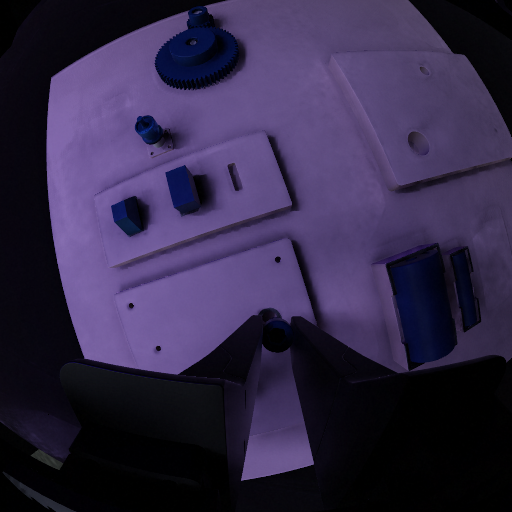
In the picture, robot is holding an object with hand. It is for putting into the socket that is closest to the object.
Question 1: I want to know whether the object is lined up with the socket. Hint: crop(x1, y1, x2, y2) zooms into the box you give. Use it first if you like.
crop(220, 280, 320, 380)
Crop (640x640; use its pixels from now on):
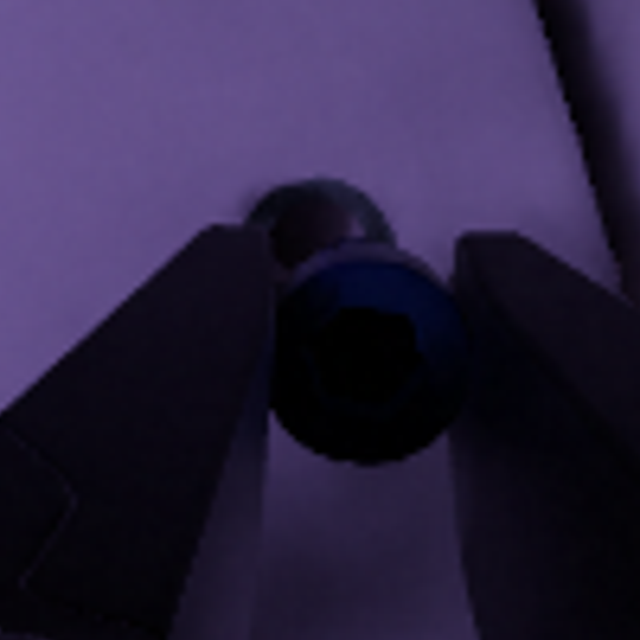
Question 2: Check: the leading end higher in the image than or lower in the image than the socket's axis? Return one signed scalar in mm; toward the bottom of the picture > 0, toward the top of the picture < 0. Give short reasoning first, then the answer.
Leading end at [355, 290], socket at [316, 251]
Gap along the axis ≈ 17.8 mm
Pushed straight in, it lands at [345, 244]
Its miss has a component of 7.3 px toward the top of the picture
Scale that way ≈ 11.47 px/mm
Offset = 7.3 / 11.47 = 0.6 mm
Answer: -0.6
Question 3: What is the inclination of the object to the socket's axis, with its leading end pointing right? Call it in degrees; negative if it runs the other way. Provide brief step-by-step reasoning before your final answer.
Leading end at [355, 290]
20 mm back along its center line: [363, 339]
If it were straight, that would be at [369, 360]
The difference has a component of 7.0 px left
At about 15.89 px/mm, that's 7.0 / 15.89 = 0.4 mm
Its tail end leans asin(0.4 / 20) = 1° that way, so its leading end points right
Answer: 1
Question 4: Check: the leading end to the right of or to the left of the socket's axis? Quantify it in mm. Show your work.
Leading end at [355, 290], socket at [316, 251]
Gap along the axis ≈ 17.8 mm
Pushed straight in, it lands at [345, 244]
Its miss has a component of 29.0 px right
Scale that way ≈ 11.79 px/mm
Offset = 29.0 / 11.79 = 2.5 mm
Answer: 2.5 mm right
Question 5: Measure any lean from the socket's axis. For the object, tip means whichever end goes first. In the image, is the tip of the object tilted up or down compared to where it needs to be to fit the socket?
down
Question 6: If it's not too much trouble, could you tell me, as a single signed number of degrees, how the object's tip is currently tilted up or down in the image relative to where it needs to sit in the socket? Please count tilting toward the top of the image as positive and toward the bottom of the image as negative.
-4°
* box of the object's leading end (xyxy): [301, 237, 408, 342]
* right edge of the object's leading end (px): [409, 290]
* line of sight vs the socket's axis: 12°
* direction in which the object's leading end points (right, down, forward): [0.05, 0.11, 0.99]
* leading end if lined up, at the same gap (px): [322, 298]
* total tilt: 4°
